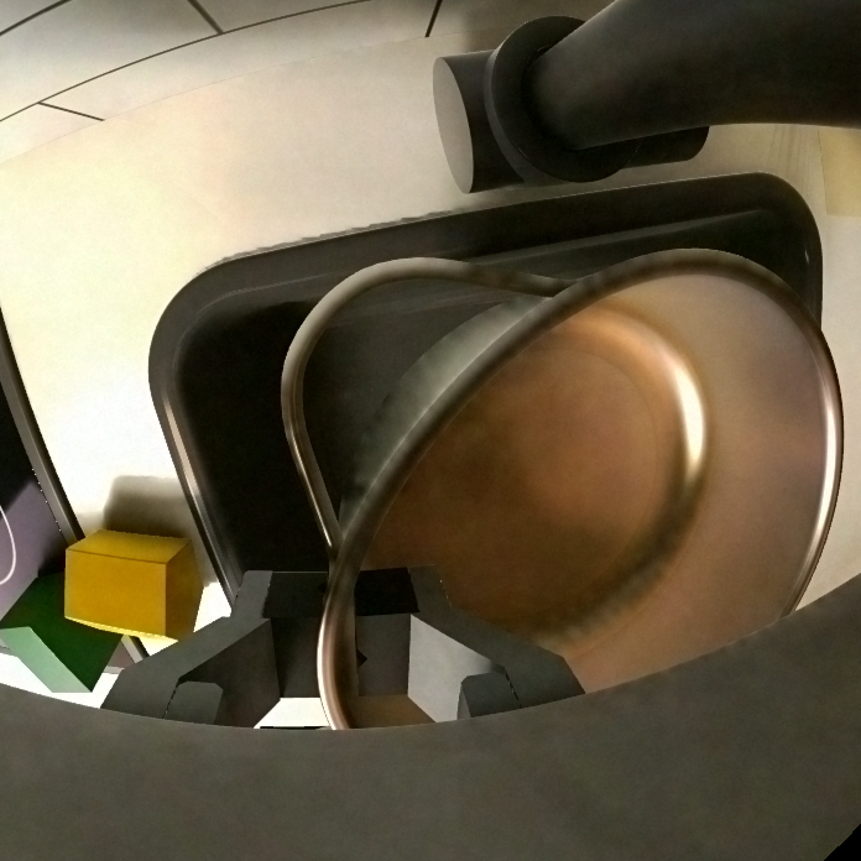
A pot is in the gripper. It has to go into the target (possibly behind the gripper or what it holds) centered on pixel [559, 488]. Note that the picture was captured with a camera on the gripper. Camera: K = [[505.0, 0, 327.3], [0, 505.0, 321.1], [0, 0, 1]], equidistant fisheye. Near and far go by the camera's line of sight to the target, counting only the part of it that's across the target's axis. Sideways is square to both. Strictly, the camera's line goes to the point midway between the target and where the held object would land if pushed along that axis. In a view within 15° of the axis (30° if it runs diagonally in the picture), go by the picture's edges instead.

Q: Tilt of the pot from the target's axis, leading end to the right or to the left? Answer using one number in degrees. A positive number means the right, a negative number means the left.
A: -12
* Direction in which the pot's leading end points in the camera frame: [-0.06, -0.07, 1.00]
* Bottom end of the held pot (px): [540, 496]
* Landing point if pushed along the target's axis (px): [515, 450]
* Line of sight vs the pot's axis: 37 degrees

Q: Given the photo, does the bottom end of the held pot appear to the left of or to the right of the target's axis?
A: Left
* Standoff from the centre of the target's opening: 26.4 mm

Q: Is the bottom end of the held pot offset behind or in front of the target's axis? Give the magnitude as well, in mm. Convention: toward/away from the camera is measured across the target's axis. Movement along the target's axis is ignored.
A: In front, 21.9 mm
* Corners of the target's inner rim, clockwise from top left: [149, 313], [810, 194], [770, 562], [282, 680]
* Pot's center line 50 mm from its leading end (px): [653, 594]
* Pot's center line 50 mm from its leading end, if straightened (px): [610, 633]

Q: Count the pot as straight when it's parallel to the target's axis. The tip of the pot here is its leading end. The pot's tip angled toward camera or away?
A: away

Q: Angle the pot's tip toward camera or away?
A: toward
